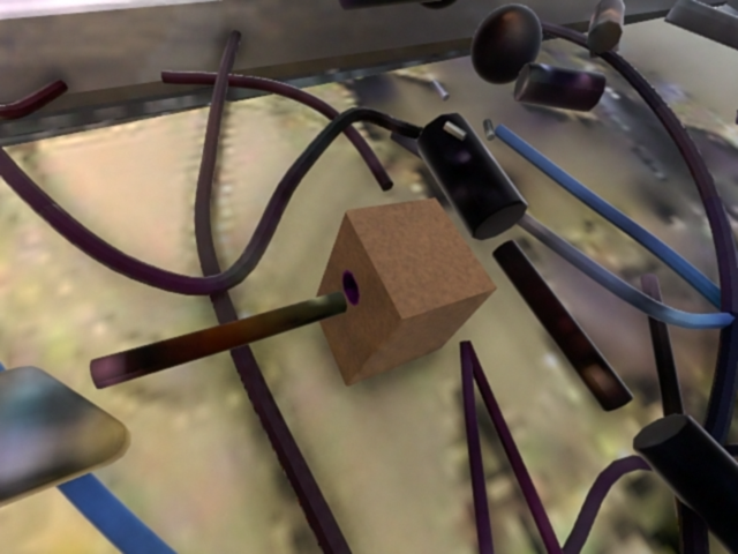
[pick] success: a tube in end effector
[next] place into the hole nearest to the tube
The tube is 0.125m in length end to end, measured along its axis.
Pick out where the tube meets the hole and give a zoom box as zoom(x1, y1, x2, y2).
zoom(220, 200, 430, 410)
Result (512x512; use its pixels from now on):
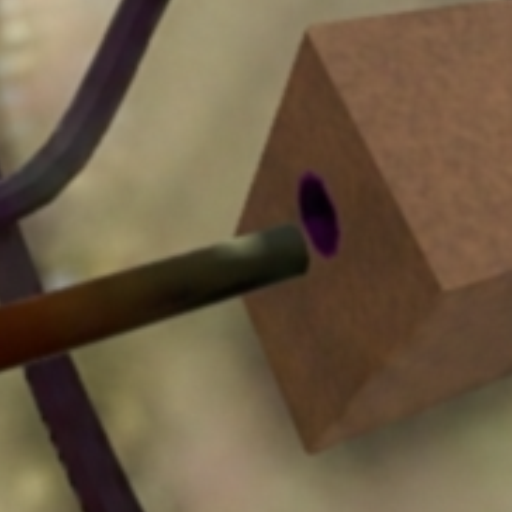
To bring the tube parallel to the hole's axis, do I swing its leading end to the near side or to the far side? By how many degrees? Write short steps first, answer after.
If it were straight, the tube would be seen about 68° from end-on
It's seen about 67° from end-on
Its tail end leans 68 - 67 = 1° to the near side, so its leading end points to the far side
Answer: 1 degree to the near side
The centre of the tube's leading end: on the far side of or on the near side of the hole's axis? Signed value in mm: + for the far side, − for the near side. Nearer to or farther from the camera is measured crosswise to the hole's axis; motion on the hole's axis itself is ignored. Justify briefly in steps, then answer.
Leading end at (298, 248), hole at (317, 215)
Gap along the axis ≈ 5.4 mm
Pushed straight in, it lands at (348, 235)
Its miss has a component of 24.7 px to the near side
Scale that way ≈ 4.28 px/mm
Offset = 24.7 / 4.28 = 5.8 mm
Answer: -5.8
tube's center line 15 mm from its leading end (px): (139, 291)
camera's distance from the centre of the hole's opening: 8.6 cm
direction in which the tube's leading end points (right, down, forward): [0.86, -0.21, 0.47]
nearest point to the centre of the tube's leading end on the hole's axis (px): (269, 227)
